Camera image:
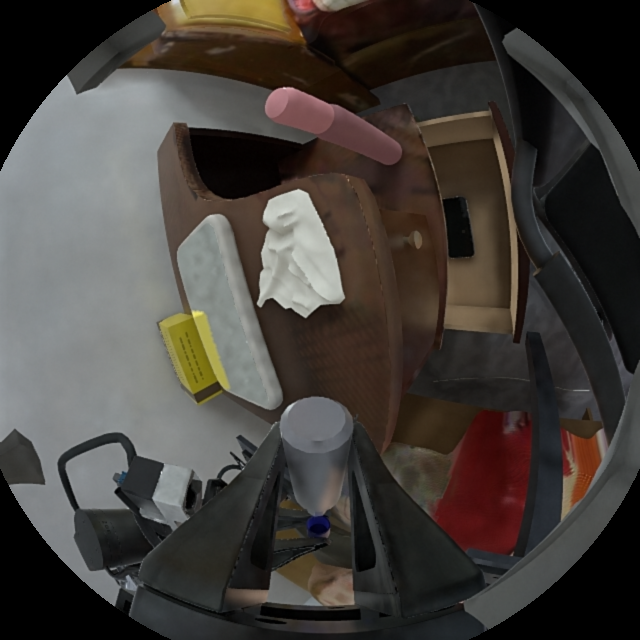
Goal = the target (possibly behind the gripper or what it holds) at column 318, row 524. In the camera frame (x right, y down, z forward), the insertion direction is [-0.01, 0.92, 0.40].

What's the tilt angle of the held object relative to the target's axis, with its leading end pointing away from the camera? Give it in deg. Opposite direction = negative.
5
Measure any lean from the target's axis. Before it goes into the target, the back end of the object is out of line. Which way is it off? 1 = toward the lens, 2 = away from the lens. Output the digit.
1
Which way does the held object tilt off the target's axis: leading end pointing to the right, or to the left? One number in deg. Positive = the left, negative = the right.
0
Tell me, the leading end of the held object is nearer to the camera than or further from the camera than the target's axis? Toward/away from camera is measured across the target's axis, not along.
further
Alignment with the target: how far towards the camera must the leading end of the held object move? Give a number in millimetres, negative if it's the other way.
4.4
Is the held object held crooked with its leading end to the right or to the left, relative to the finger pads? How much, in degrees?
right, 1°
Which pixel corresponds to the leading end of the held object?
[316, 507]
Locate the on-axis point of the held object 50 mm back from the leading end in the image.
[316, 479]
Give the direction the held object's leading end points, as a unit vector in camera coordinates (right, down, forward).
[0.00, 0.88, 0.47]
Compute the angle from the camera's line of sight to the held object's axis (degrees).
18°
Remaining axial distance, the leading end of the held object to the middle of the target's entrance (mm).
Unclear from this far: roughly 17 to 38 mm. A closer look would help.
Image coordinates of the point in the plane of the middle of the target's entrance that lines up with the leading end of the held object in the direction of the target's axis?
[317, 519]
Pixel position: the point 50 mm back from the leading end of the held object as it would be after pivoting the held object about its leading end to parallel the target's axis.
[316, 472]
